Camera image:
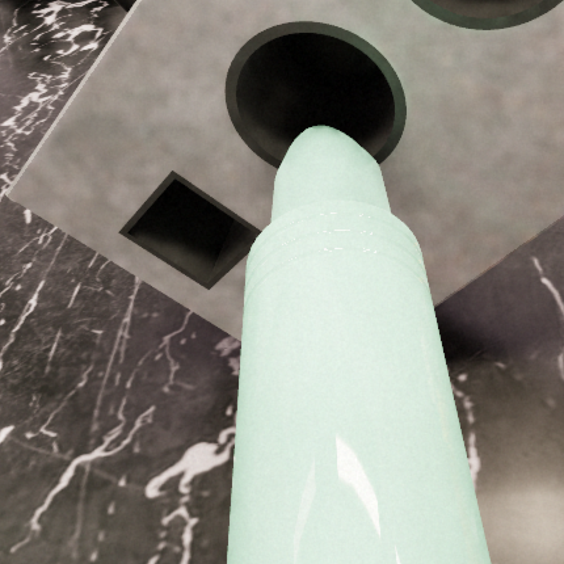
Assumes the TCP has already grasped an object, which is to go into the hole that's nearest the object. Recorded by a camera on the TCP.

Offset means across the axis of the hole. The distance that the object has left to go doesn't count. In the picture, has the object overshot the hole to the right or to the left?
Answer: It has overshot to the right.

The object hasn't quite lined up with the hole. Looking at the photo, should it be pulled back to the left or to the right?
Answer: It should be pulled back to the left.

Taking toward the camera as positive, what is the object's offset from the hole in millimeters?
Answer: -9.1 mm

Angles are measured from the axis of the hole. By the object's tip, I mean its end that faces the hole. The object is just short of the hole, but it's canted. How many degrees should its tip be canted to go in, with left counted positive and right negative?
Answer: -12°
